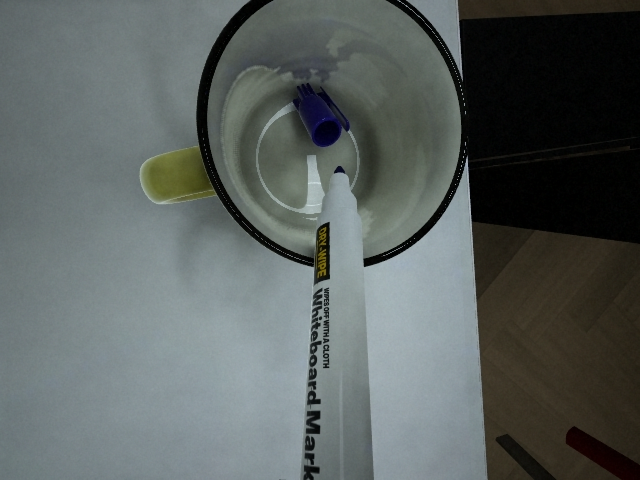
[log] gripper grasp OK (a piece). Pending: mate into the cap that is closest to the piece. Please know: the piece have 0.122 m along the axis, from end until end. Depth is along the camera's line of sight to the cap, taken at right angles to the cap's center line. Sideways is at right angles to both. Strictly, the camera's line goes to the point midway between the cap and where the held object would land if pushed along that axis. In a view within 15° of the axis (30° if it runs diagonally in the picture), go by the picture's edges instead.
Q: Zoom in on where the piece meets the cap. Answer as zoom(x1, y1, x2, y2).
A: zoom(230, 60, 400, 230)
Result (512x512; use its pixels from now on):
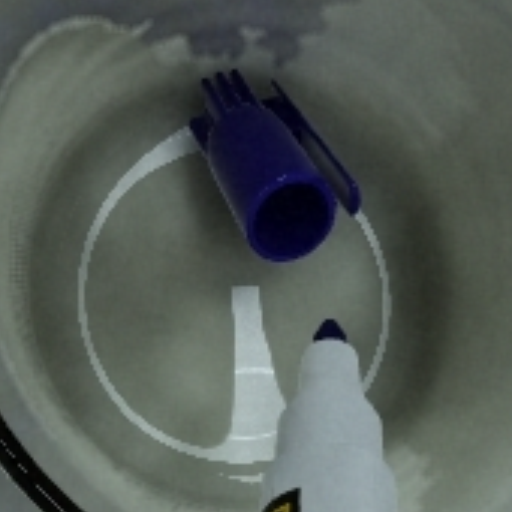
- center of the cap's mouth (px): (291, 220)
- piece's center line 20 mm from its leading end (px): (328, 432)
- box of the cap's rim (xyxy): [253, 182, 329, 255]
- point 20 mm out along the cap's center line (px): (336, 292)
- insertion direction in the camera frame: [-0.32, -0.76, 0.57]
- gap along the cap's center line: 35 mm
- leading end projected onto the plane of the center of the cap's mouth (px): (249, 186)
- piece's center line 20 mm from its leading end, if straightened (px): (390, 425)

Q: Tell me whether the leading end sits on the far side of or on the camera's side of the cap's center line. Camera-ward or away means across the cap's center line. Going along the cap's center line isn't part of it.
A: camera's side

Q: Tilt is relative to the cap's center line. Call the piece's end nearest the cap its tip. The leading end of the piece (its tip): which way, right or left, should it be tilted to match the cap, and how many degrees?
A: Left, 19.2°

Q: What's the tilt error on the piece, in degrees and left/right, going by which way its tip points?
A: 19.2° right
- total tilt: 21.5 degrees
